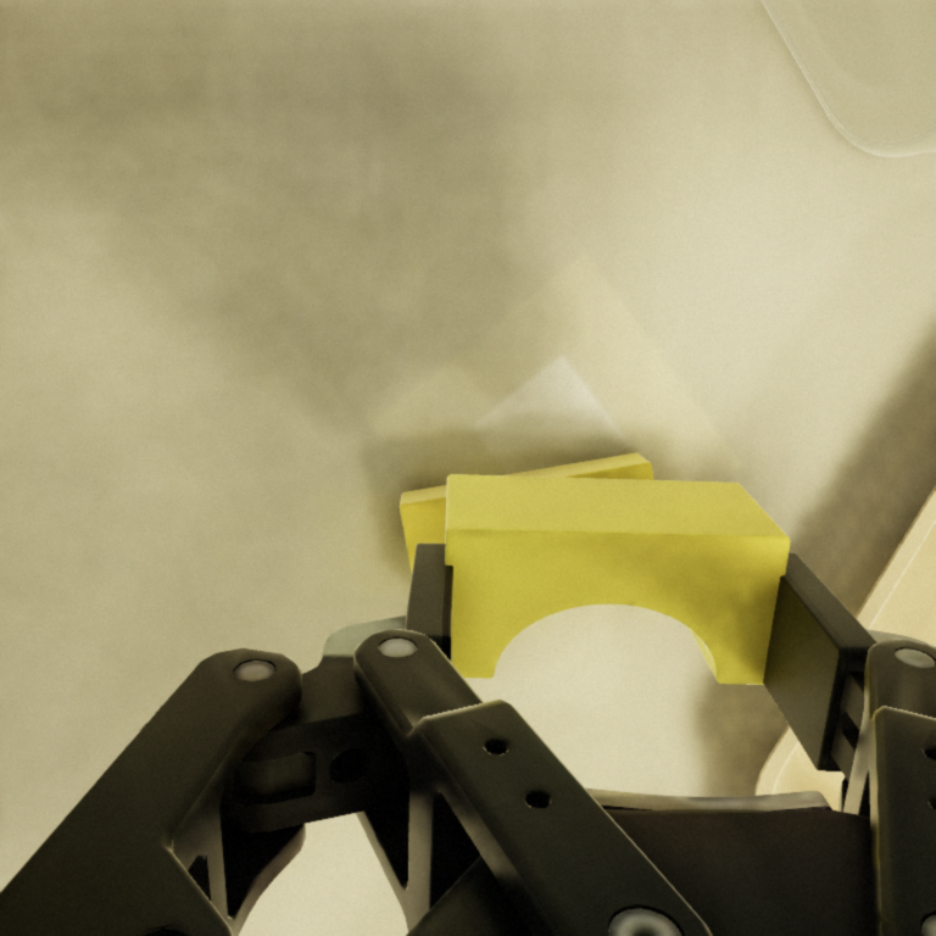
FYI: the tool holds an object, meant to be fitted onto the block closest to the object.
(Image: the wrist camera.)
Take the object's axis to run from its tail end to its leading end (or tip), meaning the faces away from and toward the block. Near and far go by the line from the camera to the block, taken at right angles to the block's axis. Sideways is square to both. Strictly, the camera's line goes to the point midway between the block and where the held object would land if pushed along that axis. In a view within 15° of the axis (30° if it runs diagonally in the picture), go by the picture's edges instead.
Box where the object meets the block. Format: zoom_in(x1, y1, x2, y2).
zoom_in(270, 220, 810, 760)
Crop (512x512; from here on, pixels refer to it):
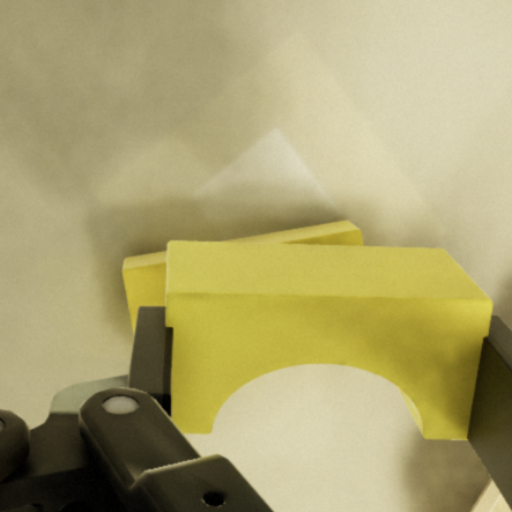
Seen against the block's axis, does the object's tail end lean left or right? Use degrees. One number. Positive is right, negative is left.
-5
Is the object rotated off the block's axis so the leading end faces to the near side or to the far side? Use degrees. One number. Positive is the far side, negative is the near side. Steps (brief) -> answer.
Leading end at (301, 306)
20 mm back along its center line: (316, 347)
If it were straight, that would be at (319, 334)
The difference has a component of 10.4 px to the far side
At about 4.88 px/mm, that's 10.4 / 4.88 = 2.1 mm
Its tail end leans asin(2.1 / 20) = 6° that way, so its leading end points to the near side
Final answer: -6
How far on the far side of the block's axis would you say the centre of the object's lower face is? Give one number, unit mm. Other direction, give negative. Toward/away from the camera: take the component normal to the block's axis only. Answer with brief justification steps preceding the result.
Leading end at (301, 306), block at (250, 306)
Gap along the axis ≈ 23.7 mm
Pushed straight on, it lands at (284, 280)
Its miss has a component of 7.1 px to the near side
Scale that way ≈ 3.93 px/mm
Offset = 7.1 / 3.93 = 1.8 mm
Final answer: -1.8
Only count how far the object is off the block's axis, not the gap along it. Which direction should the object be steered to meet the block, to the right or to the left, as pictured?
It should be steered to the left.
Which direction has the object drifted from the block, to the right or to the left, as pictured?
It has drifted to the right.
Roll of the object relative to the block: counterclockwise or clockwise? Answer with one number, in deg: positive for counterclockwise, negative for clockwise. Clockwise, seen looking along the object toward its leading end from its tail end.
-11
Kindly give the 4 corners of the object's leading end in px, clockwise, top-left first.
(167, 239), (445, 247), (428, 370), (163, 363)
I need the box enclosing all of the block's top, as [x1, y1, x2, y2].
[120, 227, 377, 383]
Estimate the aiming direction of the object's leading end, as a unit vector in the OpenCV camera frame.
[-0.02, -0.31, 0.95]
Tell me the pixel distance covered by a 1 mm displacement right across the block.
4.1
